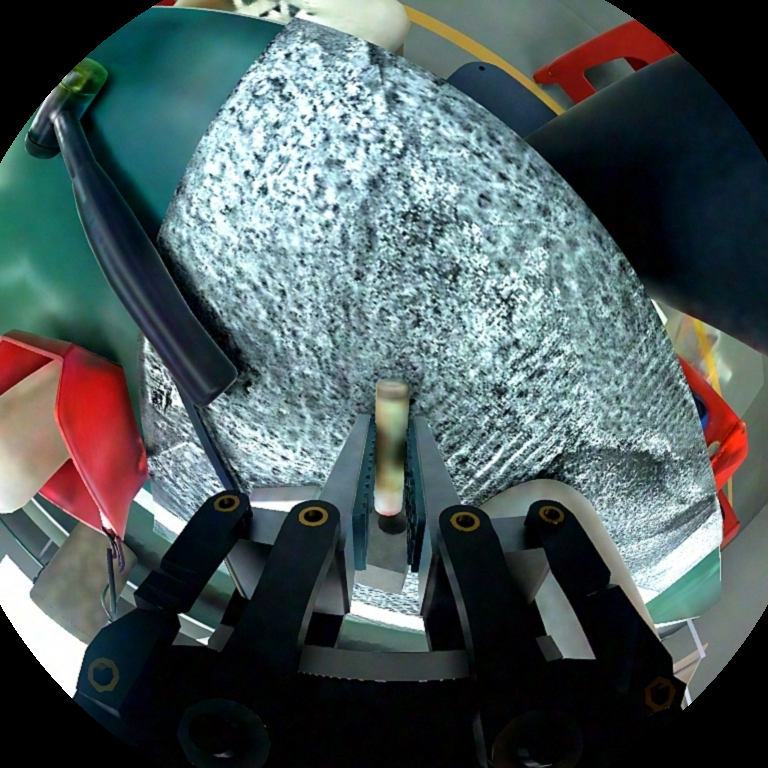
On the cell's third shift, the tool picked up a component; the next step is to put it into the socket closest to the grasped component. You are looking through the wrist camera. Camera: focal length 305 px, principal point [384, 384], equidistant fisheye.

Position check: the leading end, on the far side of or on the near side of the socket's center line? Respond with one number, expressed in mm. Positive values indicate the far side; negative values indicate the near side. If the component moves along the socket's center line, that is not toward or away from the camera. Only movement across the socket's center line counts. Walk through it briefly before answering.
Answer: Leading end at [388, 508], socket at [393, 522]
Gap along the axis ≈ 1.9 mm
Pushed straight in, it lands at [388, 510]
Its miss has a component of 11.1 px to the far side
Scale that way ≈ 1.66 px/mm
Offset = 11.1 / 1.66 = 6.7 mm
So: 6.7
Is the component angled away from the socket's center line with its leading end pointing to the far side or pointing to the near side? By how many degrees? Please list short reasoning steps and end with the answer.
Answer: If it were straight, the component would be seen about 40° from end-on
It's seen about 48° from end-on
Its rear end leans 48 - 40 = 8° to the far side, so its leading end points to the near side
So: near side, 8 deg
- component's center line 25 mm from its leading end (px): [390, 464]
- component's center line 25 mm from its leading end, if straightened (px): [389, 470]
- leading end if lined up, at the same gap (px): [393, 519]
